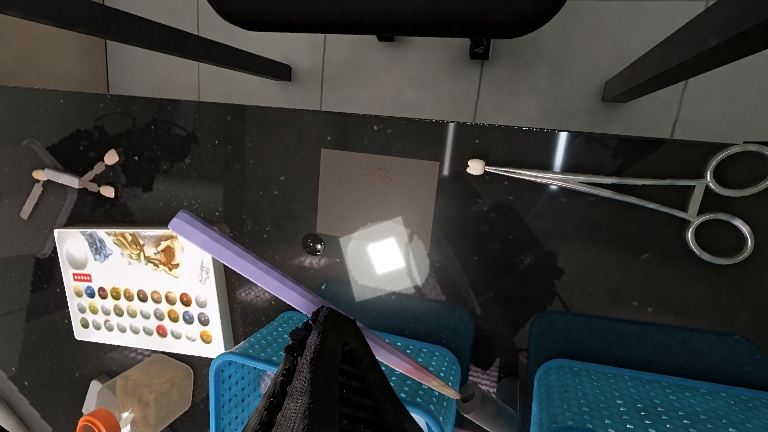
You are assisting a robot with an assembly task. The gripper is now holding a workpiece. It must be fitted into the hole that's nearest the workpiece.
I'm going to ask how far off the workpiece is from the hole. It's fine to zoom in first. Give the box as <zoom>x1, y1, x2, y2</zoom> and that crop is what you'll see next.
<zoom>390, 332, 490, 432</zoom>
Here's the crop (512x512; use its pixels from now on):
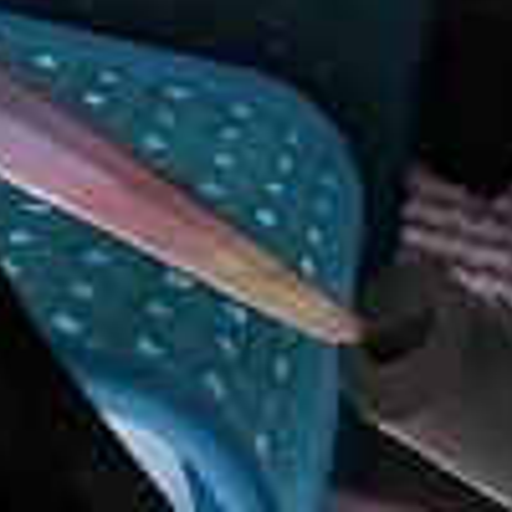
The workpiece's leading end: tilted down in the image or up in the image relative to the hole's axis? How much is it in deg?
up, 1°
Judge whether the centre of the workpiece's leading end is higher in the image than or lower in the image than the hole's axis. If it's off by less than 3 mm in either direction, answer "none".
none
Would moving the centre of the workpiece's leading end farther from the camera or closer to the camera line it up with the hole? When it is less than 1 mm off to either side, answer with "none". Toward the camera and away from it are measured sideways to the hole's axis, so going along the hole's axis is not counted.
closer
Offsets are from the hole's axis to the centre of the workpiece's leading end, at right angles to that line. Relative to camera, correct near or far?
Near
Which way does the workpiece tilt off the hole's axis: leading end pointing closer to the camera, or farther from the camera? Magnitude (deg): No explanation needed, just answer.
0°
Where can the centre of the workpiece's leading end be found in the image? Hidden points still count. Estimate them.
(353, 337)
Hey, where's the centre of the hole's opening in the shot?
(401, 339)
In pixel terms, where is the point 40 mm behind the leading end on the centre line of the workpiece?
(51, 147)
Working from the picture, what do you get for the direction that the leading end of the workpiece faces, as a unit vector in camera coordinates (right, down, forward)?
[0.70, 0.58, 0.42]
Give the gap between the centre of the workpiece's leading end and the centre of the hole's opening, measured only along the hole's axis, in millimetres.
1.6 mm
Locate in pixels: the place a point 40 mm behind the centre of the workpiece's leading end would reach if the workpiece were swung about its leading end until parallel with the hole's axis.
(56, 142)
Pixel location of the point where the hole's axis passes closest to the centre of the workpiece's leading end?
(390, 332)
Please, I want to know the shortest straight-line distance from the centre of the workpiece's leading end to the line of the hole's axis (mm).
4.1 mm
